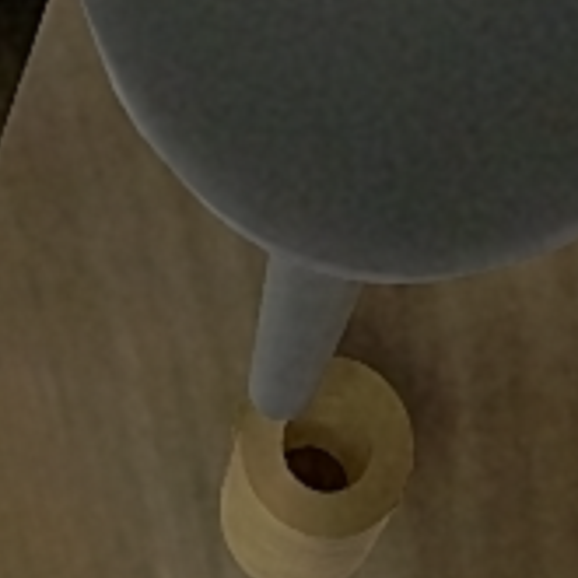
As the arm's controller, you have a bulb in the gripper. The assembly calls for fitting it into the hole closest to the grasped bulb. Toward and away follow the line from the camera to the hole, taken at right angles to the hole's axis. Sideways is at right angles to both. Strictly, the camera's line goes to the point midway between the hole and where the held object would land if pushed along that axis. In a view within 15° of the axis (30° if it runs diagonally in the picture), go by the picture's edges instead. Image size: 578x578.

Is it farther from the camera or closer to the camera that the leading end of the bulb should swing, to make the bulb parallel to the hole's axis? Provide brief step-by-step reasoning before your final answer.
If it were straight, the bulb would be seen about 17° from end-on
It's seen about 26° from end-on
Its tail end leans 26 - 17 = 9° farther from the camera, so its leading end points closer to the camera
=> farther
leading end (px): (280,392)
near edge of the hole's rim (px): (310,489)
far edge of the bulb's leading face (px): (292,362)
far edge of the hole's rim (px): (344,399)
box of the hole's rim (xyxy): [281, 395, 373, 493]
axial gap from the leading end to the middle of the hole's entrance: 11.7 mm
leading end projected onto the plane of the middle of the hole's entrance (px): (268,427)
